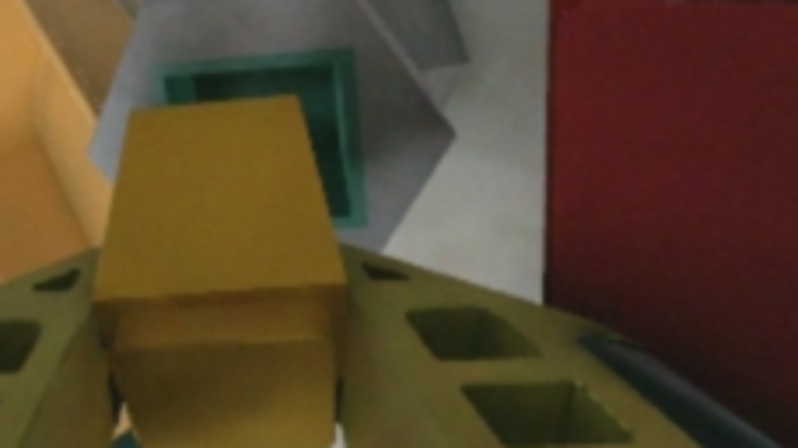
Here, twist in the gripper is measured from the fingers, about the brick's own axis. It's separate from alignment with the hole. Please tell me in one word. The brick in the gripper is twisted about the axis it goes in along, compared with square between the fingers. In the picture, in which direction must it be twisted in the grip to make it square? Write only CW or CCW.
CW

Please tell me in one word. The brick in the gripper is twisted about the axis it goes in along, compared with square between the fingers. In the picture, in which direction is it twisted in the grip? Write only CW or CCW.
CCW

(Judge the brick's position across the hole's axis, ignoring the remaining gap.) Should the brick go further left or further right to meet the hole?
right

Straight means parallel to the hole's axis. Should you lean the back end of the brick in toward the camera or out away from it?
toward

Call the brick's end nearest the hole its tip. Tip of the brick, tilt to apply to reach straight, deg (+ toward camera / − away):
-8°

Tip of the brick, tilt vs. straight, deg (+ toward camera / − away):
8°

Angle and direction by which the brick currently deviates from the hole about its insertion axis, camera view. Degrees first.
3° clockwise

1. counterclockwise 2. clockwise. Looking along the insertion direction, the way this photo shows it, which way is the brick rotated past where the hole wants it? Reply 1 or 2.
2

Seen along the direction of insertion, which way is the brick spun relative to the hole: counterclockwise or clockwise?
It's spun clockwise.

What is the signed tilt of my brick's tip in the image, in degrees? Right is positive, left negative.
-9°

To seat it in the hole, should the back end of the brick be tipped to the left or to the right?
left
